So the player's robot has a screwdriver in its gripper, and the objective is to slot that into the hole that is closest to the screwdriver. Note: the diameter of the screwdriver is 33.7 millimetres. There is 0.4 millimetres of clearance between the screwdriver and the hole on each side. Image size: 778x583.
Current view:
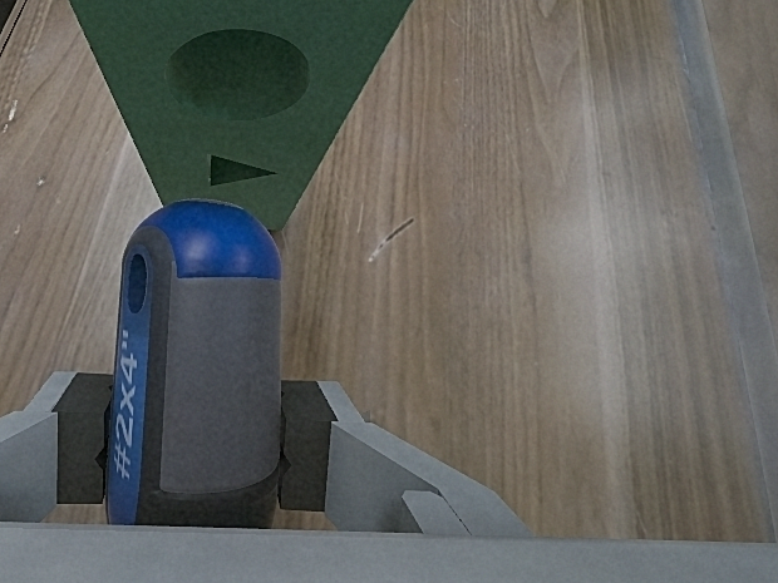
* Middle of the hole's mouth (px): (236, 82)
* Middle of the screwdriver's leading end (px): (205, 203)
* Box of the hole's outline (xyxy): [164, 29, 310, 120]
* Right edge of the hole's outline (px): (309, 84)
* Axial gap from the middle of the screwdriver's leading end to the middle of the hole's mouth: 30 mm
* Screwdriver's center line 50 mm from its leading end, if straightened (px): (193, 461)
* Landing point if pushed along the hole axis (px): (210, 85)
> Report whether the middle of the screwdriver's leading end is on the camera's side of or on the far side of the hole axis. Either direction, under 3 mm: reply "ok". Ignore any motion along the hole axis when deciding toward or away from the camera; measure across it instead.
ok
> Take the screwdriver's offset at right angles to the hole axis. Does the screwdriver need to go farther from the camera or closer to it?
Closer to the camera, by 1 mm.
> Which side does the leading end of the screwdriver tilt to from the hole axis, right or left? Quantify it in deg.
0°
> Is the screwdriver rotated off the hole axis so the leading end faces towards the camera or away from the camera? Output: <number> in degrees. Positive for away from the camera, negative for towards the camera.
-7
